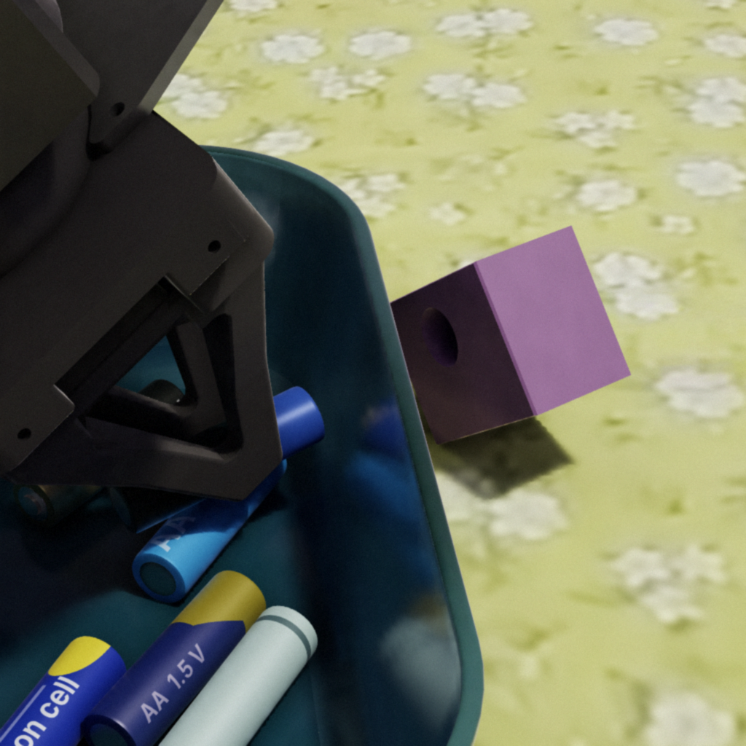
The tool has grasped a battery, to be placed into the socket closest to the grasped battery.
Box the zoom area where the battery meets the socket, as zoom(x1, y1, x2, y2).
zoom(260, 260, 530, 530)
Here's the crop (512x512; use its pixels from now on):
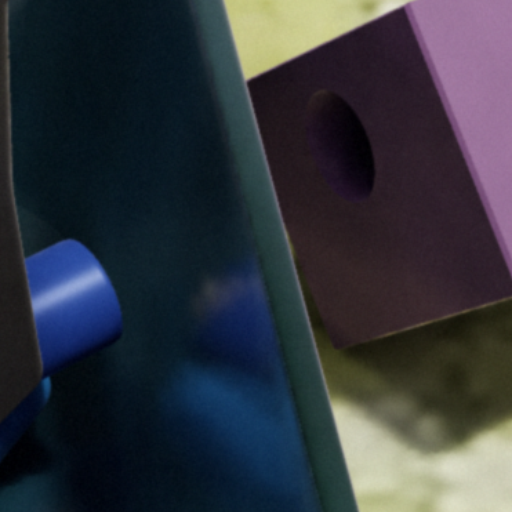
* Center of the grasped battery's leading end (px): (103, 284)
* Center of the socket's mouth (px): (339, 146)
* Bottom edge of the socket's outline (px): (361, 201)
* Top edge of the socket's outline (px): (317, 91)
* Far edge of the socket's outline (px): (312, 157)
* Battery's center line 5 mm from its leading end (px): (68, 301)
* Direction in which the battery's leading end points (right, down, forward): [0.83, -0.41, 0.39]
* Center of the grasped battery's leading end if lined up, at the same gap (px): (82, 248)
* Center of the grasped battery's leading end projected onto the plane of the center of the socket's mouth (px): (361, 181)
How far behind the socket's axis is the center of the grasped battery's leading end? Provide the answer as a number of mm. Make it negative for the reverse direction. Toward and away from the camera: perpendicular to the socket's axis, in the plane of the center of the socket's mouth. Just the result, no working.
-1.9
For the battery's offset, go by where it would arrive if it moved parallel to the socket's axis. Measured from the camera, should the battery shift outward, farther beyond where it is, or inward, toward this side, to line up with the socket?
Outward
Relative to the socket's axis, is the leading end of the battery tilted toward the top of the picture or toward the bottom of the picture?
Up
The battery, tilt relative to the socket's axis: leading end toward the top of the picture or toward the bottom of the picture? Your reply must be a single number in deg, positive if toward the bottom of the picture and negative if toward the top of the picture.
-4.1
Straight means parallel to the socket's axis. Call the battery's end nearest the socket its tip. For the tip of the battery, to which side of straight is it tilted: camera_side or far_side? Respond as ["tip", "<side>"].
["tip", "camera_side"]
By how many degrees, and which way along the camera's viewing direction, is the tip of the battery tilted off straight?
4.0° toward the camera
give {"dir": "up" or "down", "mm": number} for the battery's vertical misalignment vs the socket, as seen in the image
{"dir": "down", "mm": 5.1}
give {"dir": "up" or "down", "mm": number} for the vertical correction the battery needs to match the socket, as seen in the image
{"dir": "up", "mm": 5.1}
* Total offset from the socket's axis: 5.4 mm
